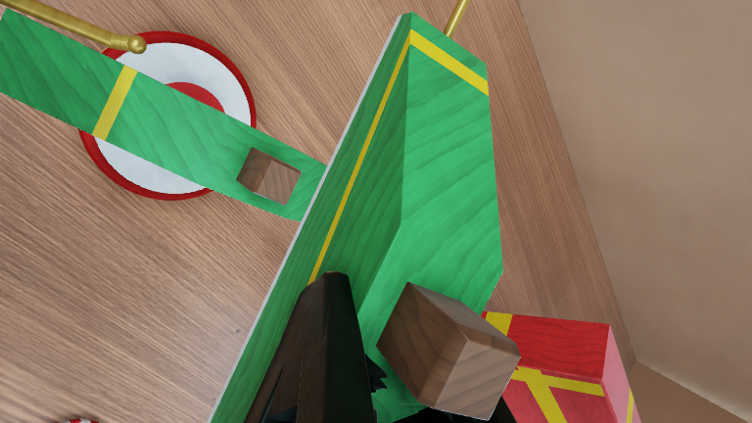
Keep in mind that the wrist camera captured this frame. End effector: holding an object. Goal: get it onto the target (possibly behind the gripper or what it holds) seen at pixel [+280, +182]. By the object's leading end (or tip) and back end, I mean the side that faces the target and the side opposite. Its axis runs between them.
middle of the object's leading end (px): (338, 243)
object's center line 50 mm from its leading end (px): (419, 322)
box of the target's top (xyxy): [255, 158, 303, 206]
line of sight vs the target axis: 26 deg
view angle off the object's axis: 26 deg

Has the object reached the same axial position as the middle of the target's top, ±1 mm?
no
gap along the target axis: 37.6 mm
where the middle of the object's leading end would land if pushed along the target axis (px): (288, 208)

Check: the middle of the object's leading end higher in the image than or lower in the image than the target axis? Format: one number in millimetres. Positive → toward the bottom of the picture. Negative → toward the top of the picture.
9.9

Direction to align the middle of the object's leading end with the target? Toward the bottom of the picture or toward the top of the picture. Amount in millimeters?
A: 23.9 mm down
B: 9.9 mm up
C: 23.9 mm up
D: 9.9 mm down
B

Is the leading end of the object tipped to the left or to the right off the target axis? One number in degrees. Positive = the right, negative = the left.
10

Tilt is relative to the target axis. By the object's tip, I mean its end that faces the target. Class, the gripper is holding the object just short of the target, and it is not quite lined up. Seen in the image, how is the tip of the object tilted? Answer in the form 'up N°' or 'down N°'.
down 3°

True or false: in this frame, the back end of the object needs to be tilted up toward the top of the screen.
False

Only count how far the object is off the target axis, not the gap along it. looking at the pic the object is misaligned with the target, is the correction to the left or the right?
to the left

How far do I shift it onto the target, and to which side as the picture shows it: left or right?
2.4 mm to the left
